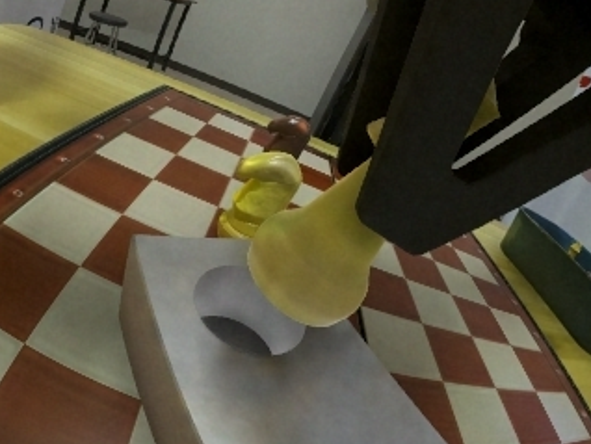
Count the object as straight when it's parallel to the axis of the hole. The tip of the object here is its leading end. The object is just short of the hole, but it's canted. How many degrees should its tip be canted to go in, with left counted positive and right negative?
-11°

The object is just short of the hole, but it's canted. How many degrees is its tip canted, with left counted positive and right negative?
+11°

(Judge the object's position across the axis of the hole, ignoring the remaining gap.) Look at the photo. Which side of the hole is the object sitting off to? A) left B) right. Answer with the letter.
B

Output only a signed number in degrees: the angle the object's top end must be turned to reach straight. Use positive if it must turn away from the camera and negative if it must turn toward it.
-4

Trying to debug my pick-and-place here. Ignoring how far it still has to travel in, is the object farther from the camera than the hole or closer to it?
Farther

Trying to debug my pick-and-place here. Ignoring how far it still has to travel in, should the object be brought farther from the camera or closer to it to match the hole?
Closer

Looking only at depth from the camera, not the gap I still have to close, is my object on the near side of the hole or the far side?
It's on the far side.
